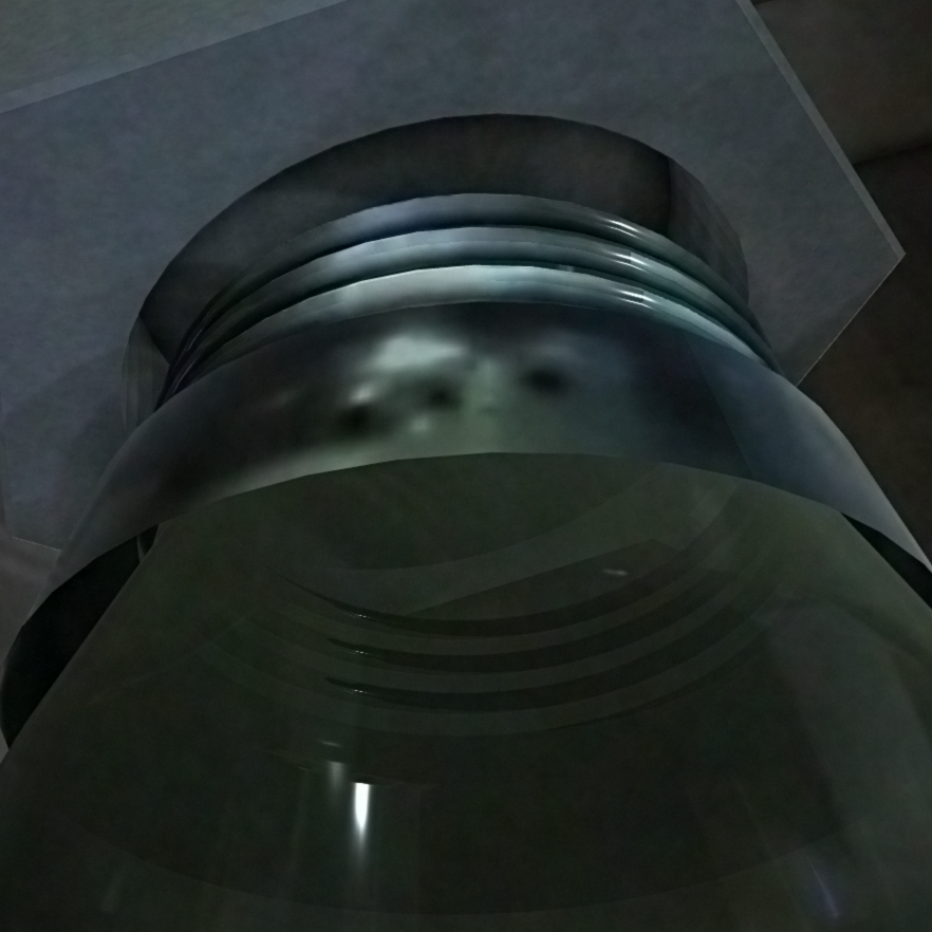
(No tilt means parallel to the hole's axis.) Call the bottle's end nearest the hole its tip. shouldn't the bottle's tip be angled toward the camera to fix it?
yes
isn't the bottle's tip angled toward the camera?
no
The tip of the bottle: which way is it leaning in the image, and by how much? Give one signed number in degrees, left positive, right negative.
-10°
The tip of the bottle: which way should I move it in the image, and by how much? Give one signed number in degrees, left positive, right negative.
10°
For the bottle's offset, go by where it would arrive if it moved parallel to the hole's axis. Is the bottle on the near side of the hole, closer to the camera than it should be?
Yes
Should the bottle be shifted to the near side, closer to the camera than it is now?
No
